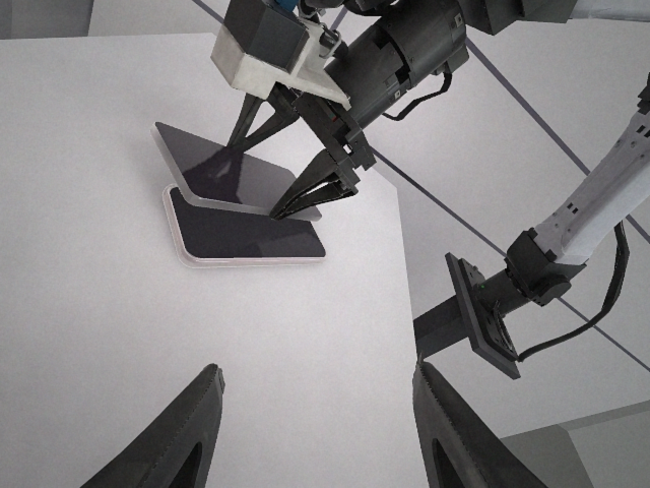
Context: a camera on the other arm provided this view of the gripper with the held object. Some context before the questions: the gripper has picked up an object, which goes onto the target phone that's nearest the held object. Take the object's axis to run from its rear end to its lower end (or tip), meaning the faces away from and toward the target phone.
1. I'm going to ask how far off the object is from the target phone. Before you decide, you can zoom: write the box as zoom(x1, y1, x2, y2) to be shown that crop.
zoom(20, 70, 350, 400)
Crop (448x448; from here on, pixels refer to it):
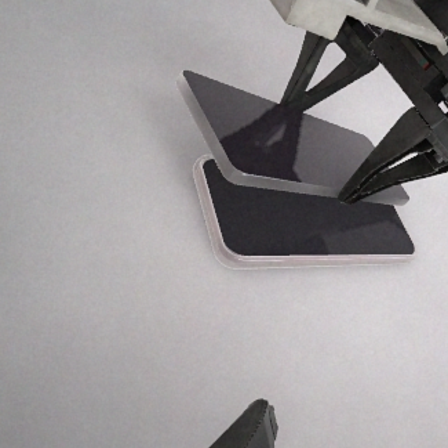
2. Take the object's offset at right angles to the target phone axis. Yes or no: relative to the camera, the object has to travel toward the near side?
Yes
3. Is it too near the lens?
No
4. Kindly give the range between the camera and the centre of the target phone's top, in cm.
28.3 cm
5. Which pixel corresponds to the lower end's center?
(314, 157)
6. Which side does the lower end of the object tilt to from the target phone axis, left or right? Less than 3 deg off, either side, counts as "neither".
left
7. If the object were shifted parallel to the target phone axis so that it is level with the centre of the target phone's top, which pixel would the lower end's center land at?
(302, 175)
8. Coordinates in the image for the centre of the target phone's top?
(324, 212)
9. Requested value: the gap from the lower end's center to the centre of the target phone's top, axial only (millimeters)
17.7 mm
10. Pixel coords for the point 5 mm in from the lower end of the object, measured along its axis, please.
(318, 152)
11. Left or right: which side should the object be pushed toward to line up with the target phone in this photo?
right
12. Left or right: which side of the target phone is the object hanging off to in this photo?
left
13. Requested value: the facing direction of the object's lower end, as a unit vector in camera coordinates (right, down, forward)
[-0.69, 0.61, 0.39]
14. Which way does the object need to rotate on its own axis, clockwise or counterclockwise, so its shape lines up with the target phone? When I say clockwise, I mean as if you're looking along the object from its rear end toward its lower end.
clockwise
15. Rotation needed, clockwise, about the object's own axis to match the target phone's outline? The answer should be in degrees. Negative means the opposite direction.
9
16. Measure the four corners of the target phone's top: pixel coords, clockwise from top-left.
(197, 154), (383, 185), (419, 255), (226, 257)
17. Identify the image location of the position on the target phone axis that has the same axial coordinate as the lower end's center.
(337, 195)
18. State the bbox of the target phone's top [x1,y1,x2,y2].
[197, 154, 419, 257]
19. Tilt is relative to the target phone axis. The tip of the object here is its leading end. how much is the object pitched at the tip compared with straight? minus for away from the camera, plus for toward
+8°
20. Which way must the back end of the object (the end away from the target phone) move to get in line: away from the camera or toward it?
Toward it
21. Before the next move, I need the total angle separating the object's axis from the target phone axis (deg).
10 deg
